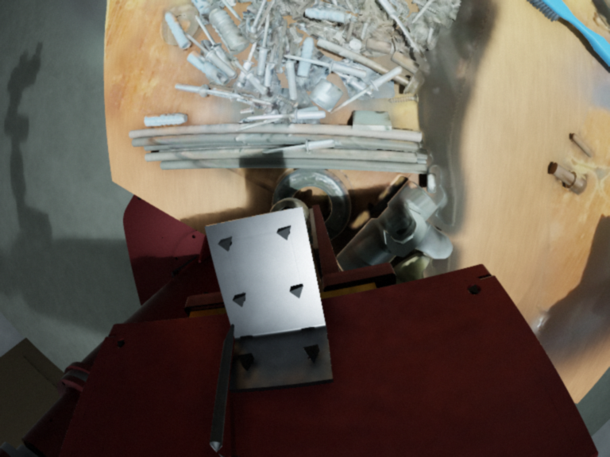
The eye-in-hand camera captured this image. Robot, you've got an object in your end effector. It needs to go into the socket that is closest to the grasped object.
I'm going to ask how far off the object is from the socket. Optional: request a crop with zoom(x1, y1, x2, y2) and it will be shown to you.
zoom(210, 110, 360, 260)
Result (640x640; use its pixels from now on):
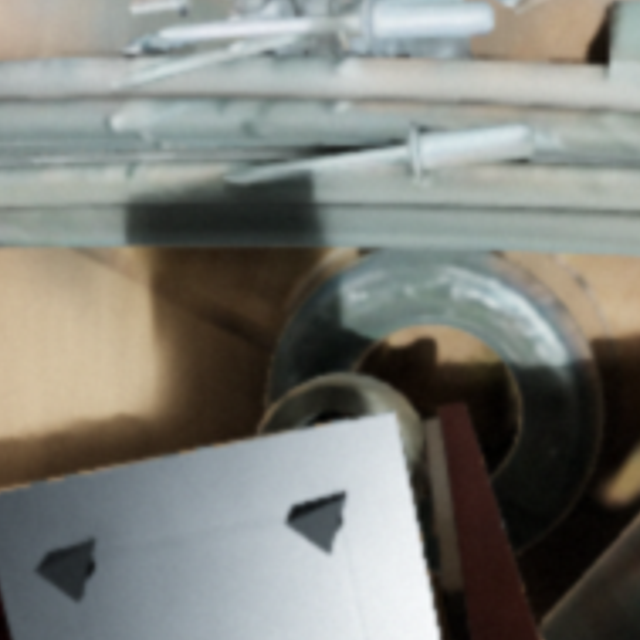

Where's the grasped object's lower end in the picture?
(345, 458)

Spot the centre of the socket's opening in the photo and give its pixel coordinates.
(429, 418)

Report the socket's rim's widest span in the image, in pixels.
223

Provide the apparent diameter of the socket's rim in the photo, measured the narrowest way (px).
213

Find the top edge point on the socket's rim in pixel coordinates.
(429, 307)

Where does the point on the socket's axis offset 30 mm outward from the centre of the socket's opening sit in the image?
(403, 470)

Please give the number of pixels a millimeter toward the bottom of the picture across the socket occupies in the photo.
6.5

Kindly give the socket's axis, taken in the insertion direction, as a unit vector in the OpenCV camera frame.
[0.13, -0.28, 0.95]

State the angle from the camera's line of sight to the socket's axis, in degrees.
14.2

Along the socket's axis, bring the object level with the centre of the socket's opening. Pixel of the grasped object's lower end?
(370, 420)

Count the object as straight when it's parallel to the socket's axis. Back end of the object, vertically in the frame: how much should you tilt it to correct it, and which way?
8.4°, down

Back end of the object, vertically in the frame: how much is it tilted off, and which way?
8.4°, up

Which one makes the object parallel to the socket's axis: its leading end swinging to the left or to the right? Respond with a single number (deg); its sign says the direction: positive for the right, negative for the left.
-0.9

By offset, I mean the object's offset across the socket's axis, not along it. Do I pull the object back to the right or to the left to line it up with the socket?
right

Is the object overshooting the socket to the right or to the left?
left
